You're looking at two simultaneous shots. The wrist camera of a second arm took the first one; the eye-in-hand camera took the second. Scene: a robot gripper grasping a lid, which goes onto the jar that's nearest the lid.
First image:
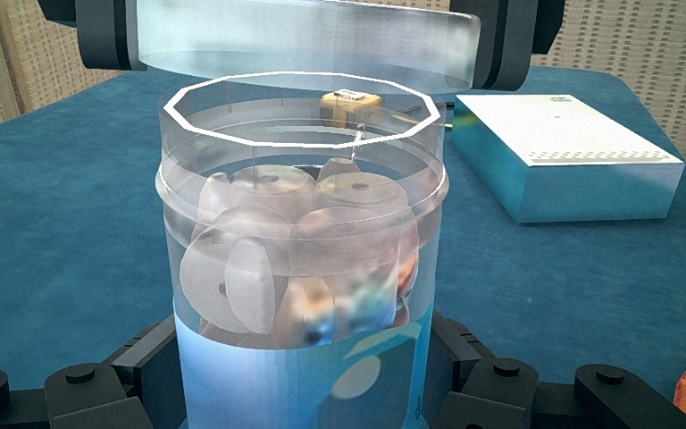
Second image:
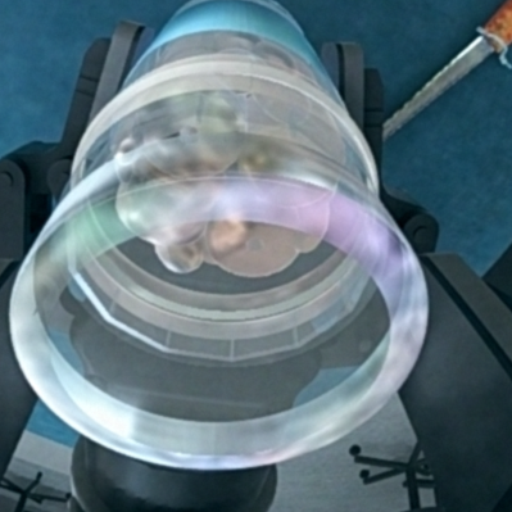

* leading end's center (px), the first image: [309, 68]
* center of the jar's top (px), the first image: [308, 100]
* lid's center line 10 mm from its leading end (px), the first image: [313, 6]
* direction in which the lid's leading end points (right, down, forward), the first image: [-0.09, 0.94, 0.33]
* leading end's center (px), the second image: [219, 314]
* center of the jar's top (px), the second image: [223, 266]
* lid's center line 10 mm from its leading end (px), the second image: [220, 364]
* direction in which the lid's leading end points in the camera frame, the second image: [0.06, -0.41, 0.91]
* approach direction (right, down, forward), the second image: [0.14, -0.51, 0.85]
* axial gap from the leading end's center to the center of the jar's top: 7 mm
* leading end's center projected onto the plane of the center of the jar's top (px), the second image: [222, 283]
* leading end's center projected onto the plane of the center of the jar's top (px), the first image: [309, 105]
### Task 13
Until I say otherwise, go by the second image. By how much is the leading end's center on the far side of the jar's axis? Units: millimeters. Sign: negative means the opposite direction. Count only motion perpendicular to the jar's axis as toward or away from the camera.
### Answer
+3
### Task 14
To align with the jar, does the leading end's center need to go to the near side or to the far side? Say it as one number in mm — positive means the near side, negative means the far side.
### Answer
+3
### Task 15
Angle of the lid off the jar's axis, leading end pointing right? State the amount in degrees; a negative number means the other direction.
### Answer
-4.6
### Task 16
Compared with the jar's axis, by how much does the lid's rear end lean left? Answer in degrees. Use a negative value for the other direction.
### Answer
-4.6
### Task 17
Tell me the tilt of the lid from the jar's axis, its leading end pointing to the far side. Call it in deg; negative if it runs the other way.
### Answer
+6.9
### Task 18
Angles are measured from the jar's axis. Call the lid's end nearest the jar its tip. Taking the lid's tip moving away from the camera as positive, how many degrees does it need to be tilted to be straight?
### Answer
-6.9°
